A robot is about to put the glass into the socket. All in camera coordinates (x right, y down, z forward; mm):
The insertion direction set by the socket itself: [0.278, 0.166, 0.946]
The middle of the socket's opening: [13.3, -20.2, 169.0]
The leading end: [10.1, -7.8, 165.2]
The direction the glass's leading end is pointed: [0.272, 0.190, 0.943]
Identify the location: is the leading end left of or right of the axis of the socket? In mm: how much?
Left, 3 mm

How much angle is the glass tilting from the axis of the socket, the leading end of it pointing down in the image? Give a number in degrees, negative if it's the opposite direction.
1

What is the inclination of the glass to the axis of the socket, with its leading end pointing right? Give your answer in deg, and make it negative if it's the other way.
0

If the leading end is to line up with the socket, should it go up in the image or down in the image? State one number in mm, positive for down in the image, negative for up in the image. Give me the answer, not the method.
-13
